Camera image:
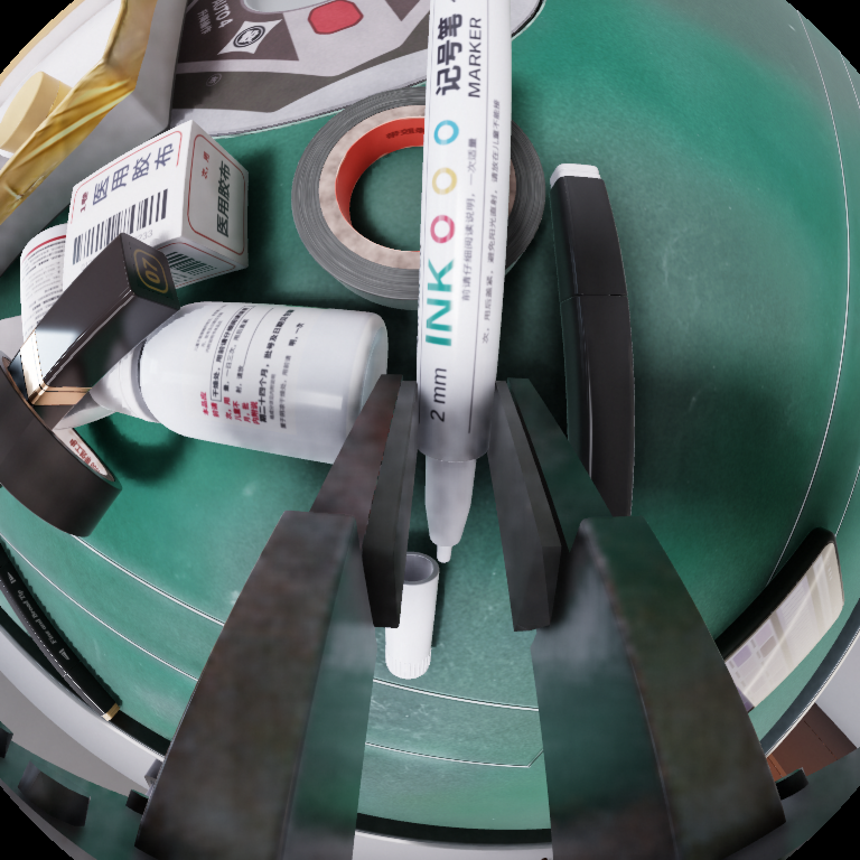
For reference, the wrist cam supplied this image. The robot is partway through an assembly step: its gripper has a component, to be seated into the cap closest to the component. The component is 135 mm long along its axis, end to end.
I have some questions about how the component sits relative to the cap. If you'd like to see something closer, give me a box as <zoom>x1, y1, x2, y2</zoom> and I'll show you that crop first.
<zoom>360, 440, 550, 630</zoom>
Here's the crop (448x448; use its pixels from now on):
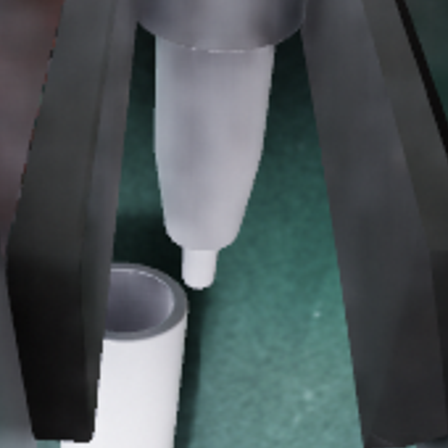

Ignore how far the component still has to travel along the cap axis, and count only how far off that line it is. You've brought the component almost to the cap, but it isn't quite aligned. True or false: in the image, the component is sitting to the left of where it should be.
False

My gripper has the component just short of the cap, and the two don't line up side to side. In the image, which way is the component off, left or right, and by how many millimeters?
Right, 8.0 mm

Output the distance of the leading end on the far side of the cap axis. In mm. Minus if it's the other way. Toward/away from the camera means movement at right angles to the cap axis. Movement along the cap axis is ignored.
-4.3

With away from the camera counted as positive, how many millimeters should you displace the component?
4.3 mm

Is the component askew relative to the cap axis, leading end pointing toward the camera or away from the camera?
away

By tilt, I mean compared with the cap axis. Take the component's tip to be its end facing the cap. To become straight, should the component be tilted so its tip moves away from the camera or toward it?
It should be tilted so its tip moves toward the camera.

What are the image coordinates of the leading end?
(197, 285)

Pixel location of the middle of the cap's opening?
(122, 299)

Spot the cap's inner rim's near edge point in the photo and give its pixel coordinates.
(118, 331)

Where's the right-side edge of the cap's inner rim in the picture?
(172, 303)

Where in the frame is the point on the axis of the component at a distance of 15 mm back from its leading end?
(206, 172)

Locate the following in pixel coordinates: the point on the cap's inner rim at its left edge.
(72, 295)

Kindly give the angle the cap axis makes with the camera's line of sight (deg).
52

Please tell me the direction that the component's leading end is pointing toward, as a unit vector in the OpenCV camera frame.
[-0.03, 0.91, 0.42]

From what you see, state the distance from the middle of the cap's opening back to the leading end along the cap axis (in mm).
6.1

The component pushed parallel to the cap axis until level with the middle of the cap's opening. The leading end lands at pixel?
(193, 328)
